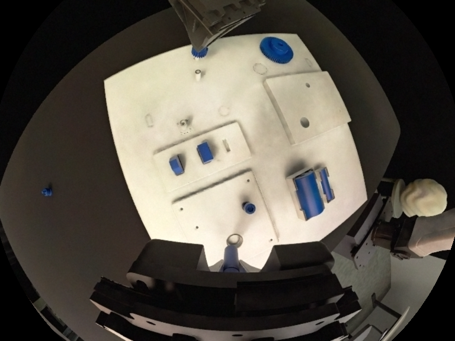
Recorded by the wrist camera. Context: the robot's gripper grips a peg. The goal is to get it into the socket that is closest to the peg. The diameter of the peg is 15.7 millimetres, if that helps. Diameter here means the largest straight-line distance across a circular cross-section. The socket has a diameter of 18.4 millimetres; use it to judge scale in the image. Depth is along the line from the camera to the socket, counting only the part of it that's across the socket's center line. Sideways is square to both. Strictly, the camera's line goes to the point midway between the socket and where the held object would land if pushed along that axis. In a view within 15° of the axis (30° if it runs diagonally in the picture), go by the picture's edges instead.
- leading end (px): (231, 250)
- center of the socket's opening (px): (234, 241)
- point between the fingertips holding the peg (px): (230, 262)
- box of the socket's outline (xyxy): [227, 235, 241, 247]
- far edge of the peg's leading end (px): (233, 256)
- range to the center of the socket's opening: 21.9 cm
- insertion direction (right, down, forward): [-0.16, 0.04, 0.99]
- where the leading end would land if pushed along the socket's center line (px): (227, 243)

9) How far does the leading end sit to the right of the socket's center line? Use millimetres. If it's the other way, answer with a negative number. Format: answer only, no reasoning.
-9.2

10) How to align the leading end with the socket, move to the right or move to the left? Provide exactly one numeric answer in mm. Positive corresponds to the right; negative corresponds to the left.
9.2

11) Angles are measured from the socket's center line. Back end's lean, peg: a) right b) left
b

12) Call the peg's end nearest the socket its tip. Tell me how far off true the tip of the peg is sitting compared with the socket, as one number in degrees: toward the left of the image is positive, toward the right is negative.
-9.5°
